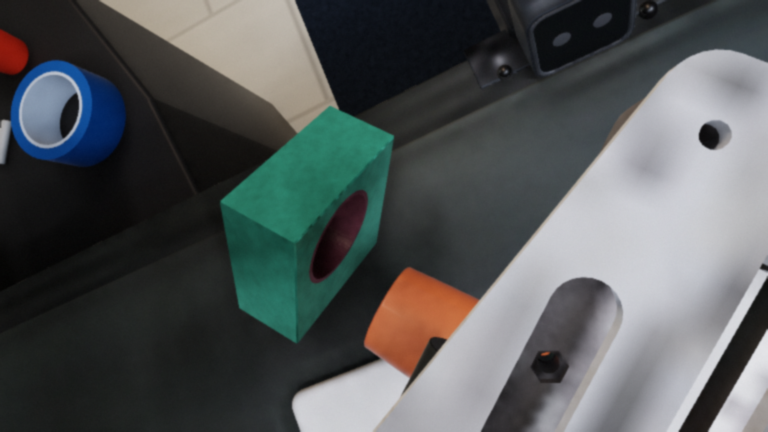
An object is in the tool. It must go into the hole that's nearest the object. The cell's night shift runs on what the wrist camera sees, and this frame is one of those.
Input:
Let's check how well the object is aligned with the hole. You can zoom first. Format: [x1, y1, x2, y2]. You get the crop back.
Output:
[200, 102, 530, 432]
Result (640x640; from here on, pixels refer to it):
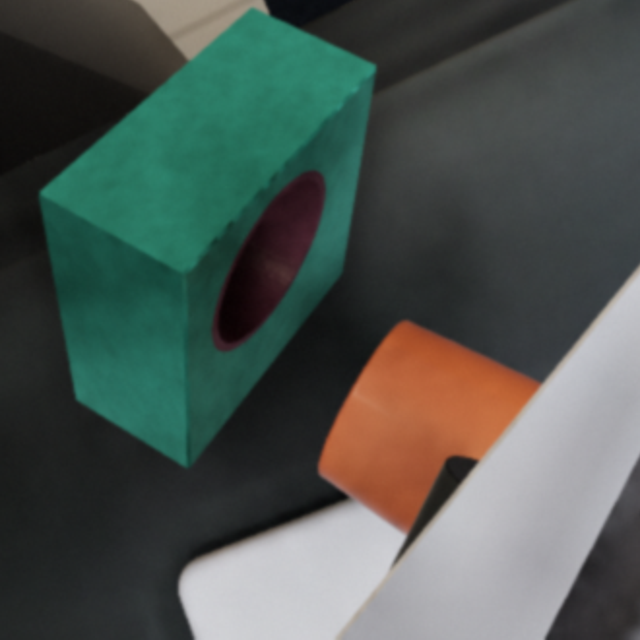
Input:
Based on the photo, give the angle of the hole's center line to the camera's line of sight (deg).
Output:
72°
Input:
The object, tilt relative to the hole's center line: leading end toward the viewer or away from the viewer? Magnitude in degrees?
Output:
toward, 1°
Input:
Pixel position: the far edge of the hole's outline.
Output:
(293,276)
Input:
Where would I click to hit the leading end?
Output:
(363,396)
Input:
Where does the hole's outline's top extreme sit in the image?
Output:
(316,181)
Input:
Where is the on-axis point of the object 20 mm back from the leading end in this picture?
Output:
(453,448)
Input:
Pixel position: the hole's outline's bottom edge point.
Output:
(226,343)
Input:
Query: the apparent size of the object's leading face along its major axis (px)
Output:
178 px
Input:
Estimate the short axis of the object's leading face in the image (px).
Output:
27 px
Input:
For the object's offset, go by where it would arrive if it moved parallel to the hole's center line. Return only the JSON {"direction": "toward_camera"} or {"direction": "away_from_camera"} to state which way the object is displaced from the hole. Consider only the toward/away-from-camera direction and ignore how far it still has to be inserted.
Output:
{"direction": "toward_camera"}
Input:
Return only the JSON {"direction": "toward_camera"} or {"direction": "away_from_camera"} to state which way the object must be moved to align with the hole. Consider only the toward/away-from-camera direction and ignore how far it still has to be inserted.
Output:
{"direction": "away_from_camera"}
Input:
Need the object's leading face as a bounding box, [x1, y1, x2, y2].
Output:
[316, 318, 407, 474]
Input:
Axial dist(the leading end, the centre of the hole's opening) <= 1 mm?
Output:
no
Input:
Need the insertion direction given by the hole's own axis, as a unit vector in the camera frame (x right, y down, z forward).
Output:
[-0.86, -0.44, 0.25]
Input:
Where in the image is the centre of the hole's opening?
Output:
(271,261)
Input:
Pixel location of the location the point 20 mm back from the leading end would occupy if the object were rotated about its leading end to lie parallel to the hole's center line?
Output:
(453,447)
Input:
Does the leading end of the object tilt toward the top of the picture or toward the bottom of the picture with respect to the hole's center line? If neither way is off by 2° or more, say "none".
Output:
none
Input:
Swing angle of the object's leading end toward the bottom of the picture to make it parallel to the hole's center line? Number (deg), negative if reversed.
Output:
1
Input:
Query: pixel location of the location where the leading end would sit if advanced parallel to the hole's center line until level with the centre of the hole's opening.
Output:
(226,318)
